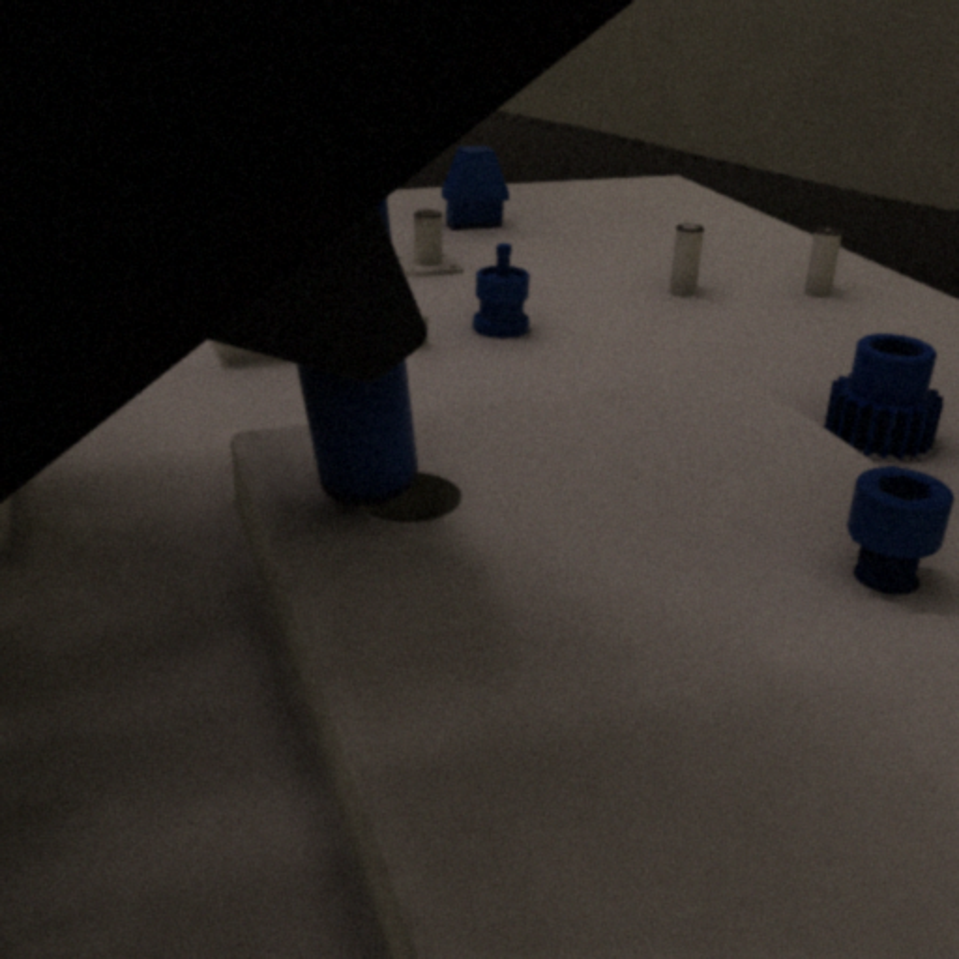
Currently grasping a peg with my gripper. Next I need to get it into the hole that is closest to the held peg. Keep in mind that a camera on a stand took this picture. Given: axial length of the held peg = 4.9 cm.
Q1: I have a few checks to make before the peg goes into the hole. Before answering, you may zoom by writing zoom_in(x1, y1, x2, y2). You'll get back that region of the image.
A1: zoom_in(220, 320, 550, 650)
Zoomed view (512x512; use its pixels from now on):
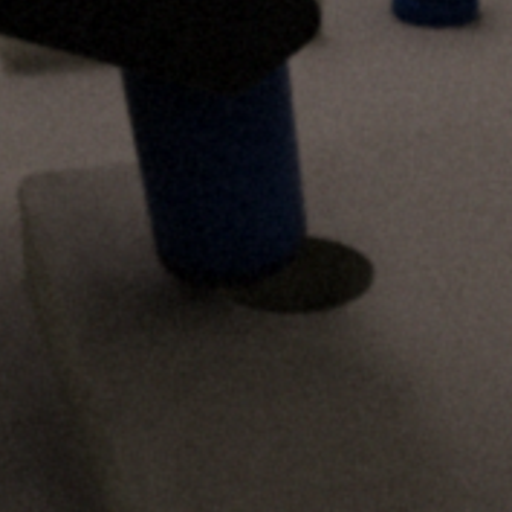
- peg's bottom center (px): (231, 238)
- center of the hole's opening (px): (292, 272)
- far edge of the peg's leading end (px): (230, 189)
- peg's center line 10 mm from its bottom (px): (220, 164)
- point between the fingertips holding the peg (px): (226, 0)
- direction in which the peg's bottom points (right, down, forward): [0.05, 0.74, 0.67]
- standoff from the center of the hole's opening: 2.4 mm
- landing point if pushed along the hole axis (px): (232, 259)

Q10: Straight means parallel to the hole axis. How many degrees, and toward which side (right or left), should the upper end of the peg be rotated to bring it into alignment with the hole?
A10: 5.6° to the right

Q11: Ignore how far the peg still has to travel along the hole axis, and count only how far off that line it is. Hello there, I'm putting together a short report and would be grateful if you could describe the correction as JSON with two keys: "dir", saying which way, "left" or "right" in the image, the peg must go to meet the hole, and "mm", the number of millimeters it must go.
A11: {"dir": "right", "mm": 6.3}

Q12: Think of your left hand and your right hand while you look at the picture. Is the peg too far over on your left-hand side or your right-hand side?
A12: It's too far over on the left-hand side.

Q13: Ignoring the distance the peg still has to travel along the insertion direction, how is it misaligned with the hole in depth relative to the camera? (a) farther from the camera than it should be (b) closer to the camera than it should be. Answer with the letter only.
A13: a

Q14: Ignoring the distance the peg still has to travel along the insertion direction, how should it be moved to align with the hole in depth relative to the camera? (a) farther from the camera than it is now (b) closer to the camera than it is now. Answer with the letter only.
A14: b

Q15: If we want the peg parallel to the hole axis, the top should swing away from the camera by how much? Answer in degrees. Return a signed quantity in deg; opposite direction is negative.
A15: 14.5

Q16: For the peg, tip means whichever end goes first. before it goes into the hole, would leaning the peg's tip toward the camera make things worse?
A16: no
